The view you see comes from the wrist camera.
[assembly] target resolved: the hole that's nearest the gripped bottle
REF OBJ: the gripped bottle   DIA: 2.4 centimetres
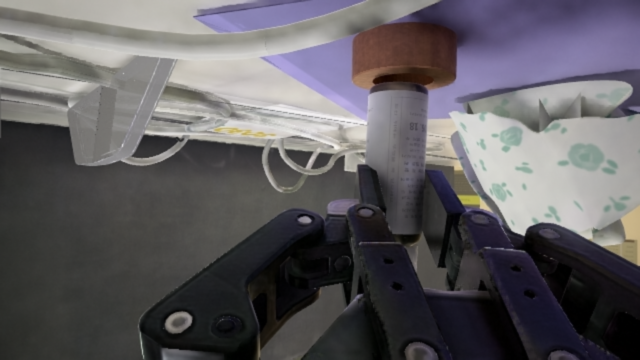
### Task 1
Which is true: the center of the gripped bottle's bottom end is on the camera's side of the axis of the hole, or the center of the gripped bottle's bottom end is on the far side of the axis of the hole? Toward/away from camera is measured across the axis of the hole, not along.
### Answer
camera's side
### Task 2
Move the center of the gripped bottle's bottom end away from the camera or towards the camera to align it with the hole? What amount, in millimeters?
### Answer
away, 6.5 mm
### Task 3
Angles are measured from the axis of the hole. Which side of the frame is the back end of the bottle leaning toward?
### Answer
Left
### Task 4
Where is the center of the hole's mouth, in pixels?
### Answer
(402, 81)
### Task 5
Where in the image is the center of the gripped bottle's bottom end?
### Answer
(398, 87)
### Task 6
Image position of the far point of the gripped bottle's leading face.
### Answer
(398, 94)
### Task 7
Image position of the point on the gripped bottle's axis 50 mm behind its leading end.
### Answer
(392, 211)
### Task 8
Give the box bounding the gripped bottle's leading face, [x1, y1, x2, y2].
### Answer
[369, 80, 428, 94]
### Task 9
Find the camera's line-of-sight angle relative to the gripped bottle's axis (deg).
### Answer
77°
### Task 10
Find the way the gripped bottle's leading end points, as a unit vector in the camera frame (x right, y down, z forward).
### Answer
[0.05, -1.00, 0.01]
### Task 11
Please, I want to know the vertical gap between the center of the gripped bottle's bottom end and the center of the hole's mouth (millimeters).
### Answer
4.2 mm
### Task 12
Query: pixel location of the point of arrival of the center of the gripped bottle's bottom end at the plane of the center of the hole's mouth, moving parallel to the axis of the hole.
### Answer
(398, 77)
